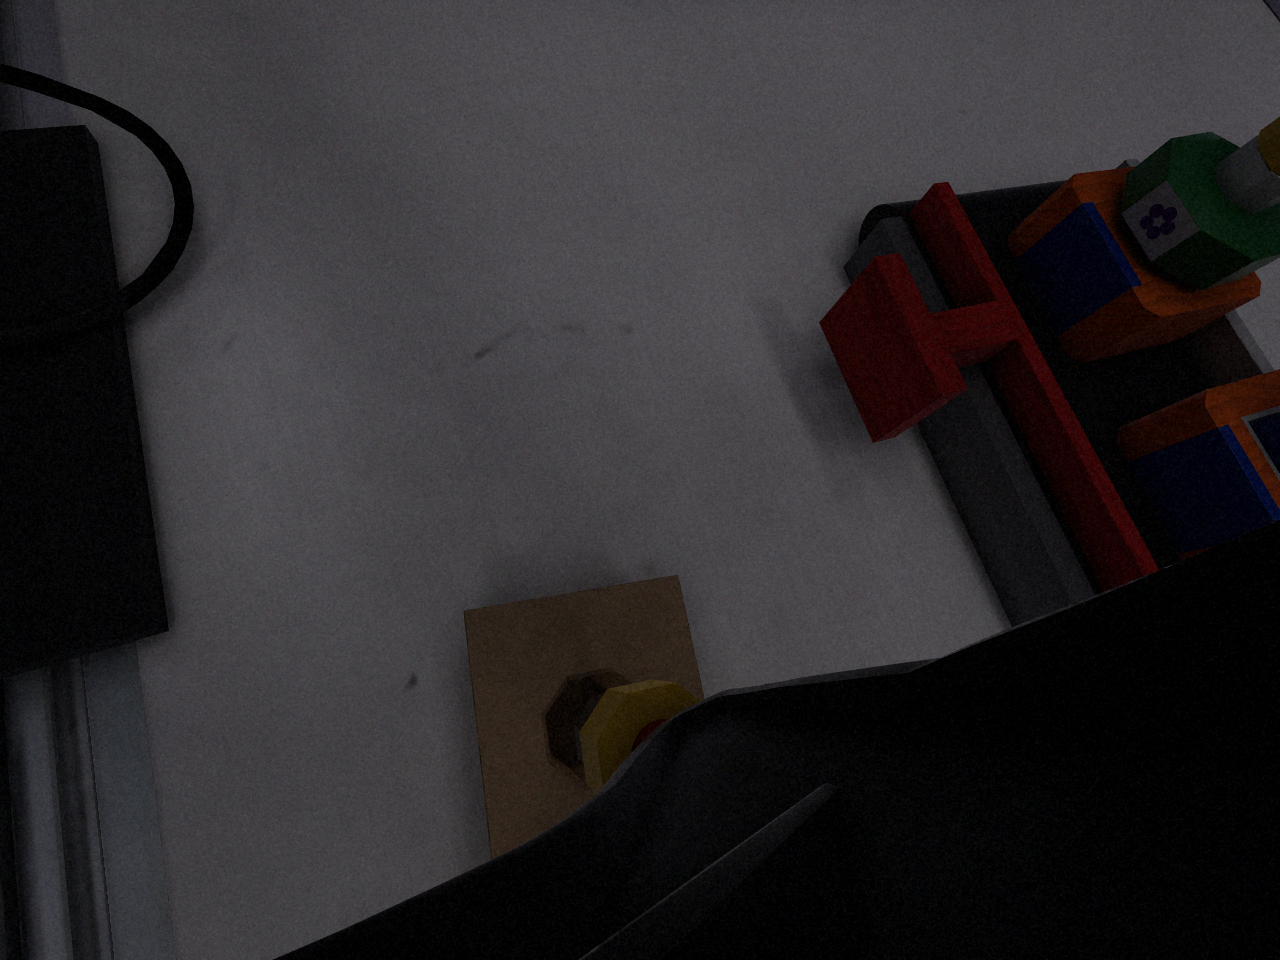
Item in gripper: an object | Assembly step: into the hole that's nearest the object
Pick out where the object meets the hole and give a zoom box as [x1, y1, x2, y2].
[480, 620, 690, 830]
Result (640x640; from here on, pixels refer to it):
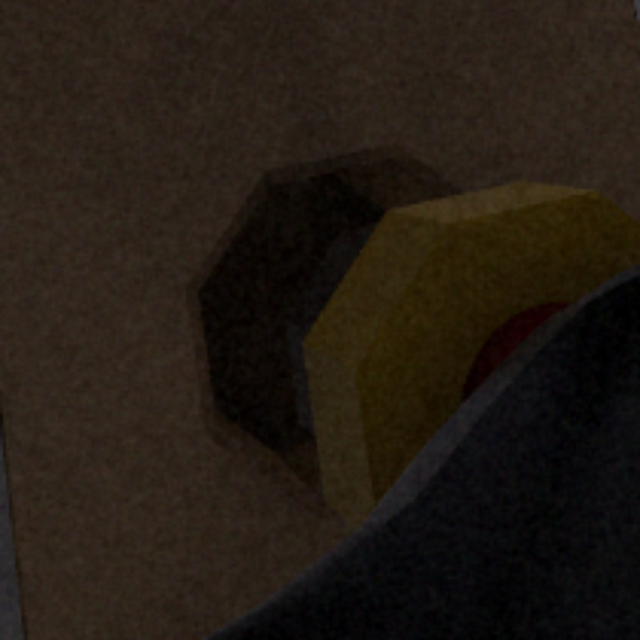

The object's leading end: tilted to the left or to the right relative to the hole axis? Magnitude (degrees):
left, 6°

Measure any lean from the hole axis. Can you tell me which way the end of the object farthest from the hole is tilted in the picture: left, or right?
Right

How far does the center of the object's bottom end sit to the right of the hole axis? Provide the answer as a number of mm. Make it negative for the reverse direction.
0

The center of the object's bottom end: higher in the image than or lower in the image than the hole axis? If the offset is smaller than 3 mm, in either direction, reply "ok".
ok

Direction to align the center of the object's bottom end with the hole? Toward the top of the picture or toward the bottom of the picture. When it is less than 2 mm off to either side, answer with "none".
none

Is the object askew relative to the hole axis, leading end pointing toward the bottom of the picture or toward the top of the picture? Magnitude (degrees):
up, 4°

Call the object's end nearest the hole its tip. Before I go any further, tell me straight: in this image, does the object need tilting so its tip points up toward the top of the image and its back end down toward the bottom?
No
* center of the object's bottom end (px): (406, 342)
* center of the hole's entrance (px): (359, 324)
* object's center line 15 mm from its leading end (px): (473, 373)

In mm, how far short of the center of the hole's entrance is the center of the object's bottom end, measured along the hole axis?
Hard to tell from nearly end-on: about 15 to 32 mm. A look from the side would settle it.
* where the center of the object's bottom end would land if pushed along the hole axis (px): (355, 327)
